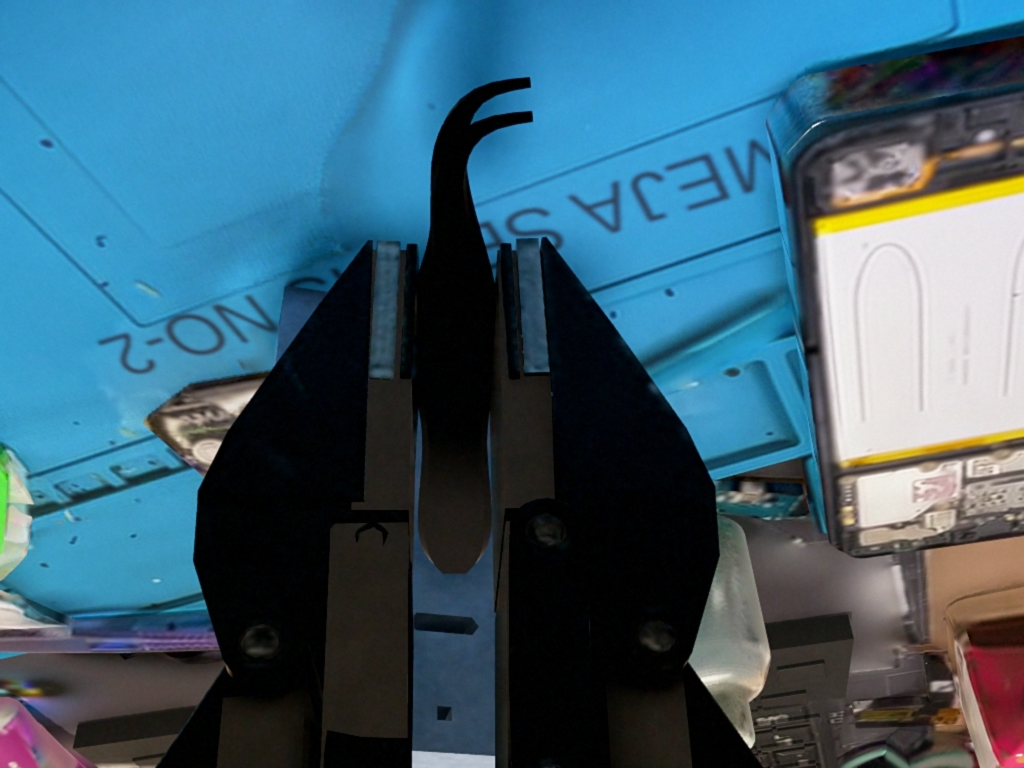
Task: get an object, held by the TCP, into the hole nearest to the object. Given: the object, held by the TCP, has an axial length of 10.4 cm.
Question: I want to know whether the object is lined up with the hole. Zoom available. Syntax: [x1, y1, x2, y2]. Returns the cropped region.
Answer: [270, 380, 570, 680]
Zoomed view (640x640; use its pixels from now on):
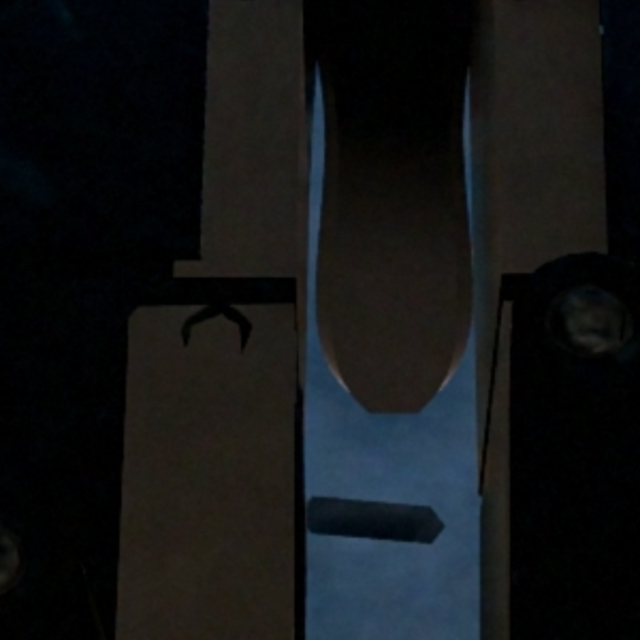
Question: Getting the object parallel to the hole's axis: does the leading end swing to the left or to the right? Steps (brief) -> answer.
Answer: Leading end at [393, 401]
50 mm back along its center line: [396, 45]
If it were straight, that would be at [551, 20]
The difference has a component of 131.3 px to the left
At about 14.94 px/mm, that's 131.3 / 14.94 = 8.8 mm
Its rear end leans asin(8.8 / 50) = 10° that way, so its leading end points to the right
So: Left
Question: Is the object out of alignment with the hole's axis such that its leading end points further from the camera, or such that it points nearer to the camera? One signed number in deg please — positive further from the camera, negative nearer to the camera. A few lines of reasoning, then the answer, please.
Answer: Leading end at [393, 401]
50 mm back along its center line: [396, 45]
If it were straight, that would be at [551, 20]
The difference has a component of 71.4 px nearer to the camera
At about 11.16 px/mm, that's 71.4 / 11.16 = 6.4 mm
Its rear end leans asin(6.4 / 50) = 7° that way, so its leading end points further from the camera
So: 7
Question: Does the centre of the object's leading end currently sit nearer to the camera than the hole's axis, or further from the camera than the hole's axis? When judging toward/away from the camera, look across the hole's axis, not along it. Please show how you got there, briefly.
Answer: Leading end at [393, 401], hole at [371, 519]
Gap along the axis ≈ 24.0 mm
Pushed straight in, it lands at [336, 539]
Its miss has a component of 32.1 px nearer to the camera
Scale that way ≈ 9.84 px/mm
Offset = 32.1 / 9.84 = 3.3 mm
So: Nearer
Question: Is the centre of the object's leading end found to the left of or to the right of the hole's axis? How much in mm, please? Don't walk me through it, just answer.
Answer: 2.2 mm left
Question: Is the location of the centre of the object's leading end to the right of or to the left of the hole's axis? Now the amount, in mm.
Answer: 2.2 mm left
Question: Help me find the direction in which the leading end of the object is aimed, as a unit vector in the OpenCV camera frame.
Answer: [-0.04, 0.60, 0.80]
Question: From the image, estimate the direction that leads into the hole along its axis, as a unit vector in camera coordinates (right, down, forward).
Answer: [-0.25, 0.63, 0.74]
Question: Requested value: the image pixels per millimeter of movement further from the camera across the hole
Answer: 9.7
